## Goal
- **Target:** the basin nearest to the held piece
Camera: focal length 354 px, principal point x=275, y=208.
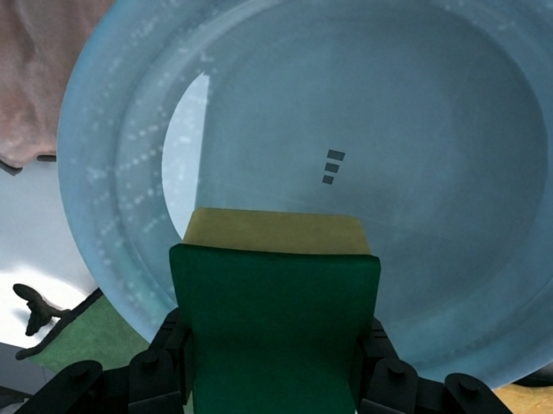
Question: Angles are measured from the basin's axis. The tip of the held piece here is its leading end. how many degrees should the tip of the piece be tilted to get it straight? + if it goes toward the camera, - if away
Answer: +5°
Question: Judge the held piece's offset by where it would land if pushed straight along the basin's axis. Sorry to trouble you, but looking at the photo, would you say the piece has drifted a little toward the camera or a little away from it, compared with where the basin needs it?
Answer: away
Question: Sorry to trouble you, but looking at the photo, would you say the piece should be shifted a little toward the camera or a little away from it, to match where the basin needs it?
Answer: toward
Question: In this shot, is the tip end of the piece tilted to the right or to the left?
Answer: It's tilted to the left.
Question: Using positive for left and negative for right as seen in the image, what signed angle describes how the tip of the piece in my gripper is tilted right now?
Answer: 5°
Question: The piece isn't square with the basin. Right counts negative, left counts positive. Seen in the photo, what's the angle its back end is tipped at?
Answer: -5°
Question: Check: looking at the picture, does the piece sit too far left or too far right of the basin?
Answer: Too far left
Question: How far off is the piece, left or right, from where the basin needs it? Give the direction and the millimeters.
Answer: 24 mm left
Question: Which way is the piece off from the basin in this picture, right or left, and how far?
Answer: Left, 24 mm
